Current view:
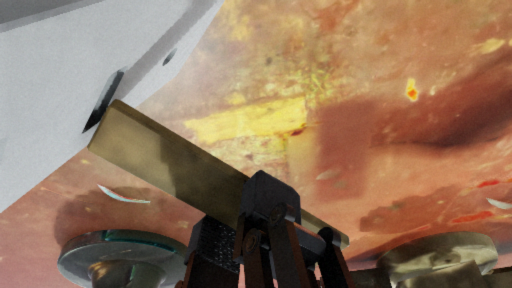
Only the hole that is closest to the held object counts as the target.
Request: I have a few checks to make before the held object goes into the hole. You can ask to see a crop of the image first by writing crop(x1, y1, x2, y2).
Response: crop(0, 28, 260, 288)
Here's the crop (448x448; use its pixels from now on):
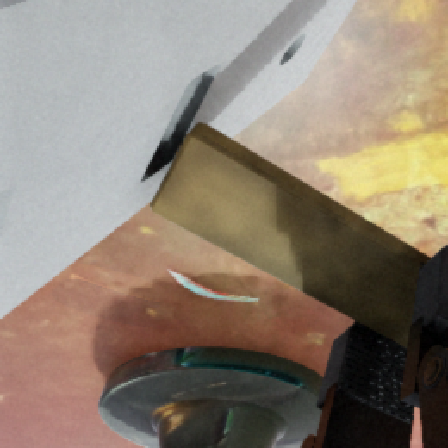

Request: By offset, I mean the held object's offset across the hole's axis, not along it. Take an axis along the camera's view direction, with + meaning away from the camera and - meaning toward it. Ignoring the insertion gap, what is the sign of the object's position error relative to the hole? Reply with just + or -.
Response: +

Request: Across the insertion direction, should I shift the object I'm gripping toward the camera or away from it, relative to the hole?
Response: I should shift it toward the camera.

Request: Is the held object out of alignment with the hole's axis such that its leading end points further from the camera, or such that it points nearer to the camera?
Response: Nearer

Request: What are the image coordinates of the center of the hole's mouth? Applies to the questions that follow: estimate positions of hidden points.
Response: (179, 125)

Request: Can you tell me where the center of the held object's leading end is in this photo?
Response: (171, 165)

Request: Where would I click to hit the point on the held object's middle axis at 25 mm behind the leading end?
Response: (293, 234)

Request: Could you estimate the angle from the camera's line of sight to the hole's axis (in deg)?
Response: 75.6

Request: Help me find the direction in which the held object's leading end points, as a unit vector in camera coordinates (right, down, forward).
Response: [-0.81, -0.51, -0.30]

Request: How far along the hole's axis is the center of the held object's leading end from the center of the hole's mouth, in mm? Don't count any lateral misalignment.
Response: 2.7 mm

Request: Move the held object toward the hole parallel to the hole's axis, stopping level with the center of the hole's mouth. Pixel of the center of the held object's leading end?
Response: (159, 156)

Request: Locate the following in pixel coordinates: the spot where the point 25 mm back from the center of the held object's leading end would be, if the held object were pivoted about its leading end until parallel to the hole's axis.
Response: (282, 251)
